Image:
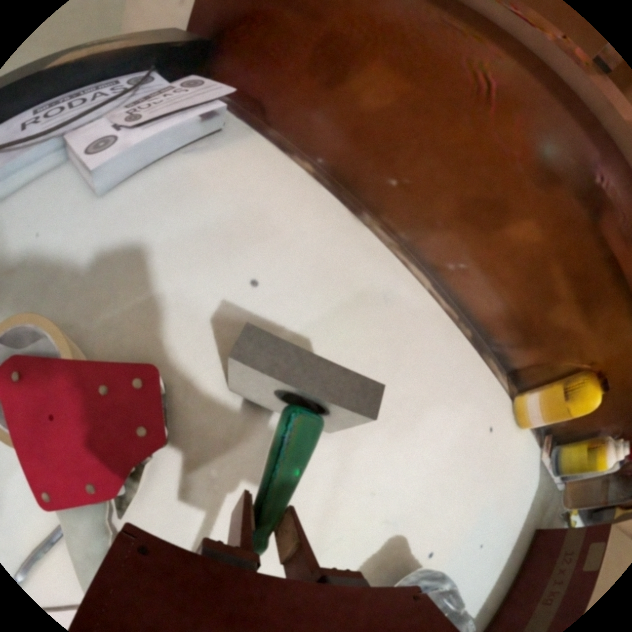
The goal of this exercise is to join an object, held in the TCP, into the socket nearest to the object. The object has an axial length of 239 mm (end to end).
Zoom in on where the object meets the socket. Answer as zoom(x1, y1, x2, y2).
zoom(140, 360, 380, 600)
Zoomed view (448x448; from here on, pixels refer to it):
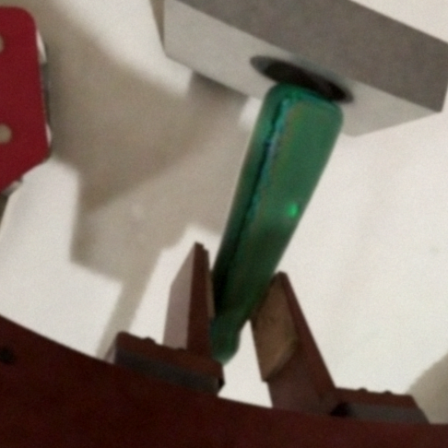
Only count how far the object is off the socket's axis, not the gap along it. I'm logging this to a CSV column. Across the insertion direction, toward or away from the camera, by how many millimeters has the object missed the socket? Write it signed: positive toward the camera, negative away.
-7.8
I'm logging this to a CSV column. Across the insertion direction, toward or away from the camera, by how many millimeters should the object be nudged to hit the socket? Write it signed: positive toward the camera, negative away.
7.8
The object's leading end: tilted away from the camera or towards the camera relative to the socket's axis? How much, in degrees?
0 deg
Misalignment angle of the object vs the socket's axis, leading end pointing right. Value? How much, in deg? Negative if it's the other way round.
0
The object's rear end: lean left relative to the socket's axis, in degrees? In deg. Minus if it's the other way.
0
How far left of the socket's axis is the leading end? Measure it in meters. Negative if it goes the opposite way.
-0.0045
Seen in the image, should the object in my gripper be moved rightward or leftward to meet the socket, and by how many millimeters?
Leftward, 4.5 mm
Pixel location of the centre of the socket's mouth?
[301, 81]
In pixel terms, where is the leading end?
[309, 97]
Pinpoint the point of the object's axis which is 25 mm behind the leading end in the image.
[286, 158]
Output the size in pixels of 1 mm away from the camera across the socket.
0.7
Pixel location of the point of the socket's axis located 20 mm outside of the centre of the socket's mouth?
[282, 131]
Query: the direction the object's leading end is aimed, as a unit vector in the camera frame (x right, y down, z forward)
[0.32, -0.78, 0.54]
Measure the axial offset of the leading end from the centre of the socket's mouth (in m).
0.0026
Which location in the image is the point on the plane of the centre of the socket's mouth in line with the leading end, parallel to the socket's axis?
[311, 90]
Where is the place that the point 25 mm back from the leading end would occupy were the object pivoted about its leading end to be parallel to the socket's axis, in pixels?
[285, 158]
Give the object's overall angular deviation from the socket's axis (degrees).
0
